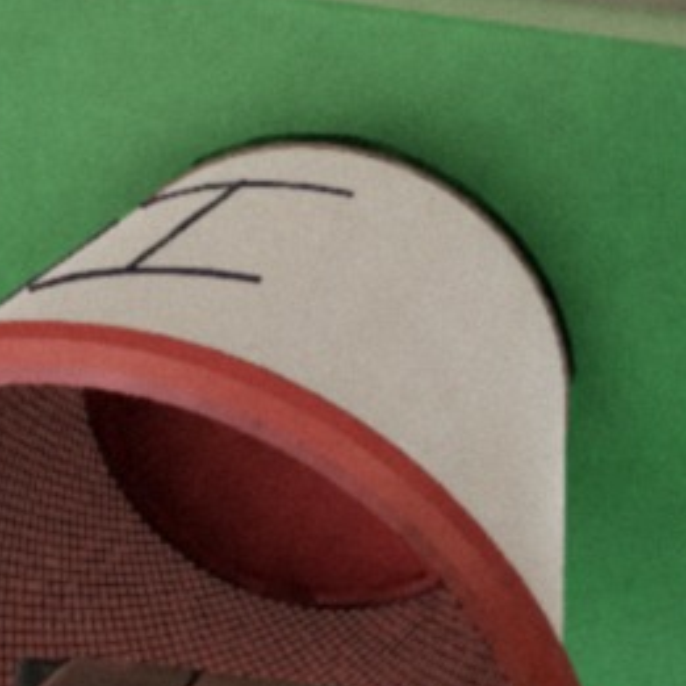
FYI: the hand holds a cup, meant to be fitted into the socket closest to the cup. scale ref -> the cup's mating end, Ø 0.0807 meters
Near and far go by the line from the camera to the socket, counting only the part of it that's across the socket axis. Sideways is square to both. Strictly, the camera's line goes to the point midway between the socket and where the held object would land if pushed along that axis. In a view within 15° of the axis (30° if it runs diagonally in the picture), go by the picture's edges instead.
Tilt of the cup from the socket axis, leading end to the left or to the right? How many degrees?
0°
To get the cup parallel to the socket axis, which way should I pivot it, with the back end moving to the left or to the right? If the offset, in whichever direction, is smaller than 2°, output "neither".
neither
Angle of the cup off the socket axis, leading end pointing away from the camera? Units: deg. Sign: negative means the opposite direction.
0
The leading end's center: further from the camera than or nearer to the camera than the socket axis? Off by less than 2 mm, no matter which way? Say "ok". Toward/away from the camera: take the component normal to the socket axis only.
nearer
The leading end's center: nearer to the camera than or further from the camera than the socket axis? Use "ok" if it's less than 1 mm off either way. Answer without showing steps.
nearer
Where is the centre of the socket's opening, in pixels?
(320, 378)
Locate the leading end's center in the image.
(316, 383)
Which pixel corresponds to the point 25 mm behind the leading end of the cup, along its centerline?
(279, 452)
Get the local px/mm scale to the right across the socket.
5.9
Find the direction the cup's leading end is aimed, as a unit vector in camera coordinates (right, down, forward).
[0.20, -0.25, 0.95]
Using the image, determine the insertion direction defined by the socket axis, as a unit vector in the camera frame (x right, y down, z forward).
[0.19, -0.25, 0.95]
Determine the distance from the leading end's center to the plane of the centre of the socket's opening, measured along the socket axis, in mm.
10.5 mm
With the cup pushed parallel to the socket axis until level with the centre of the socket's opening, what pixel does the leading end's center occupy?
(329, 358)
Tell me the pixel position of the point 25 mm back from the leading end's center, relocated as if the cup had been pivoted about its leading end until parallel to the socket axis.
(280, 452)
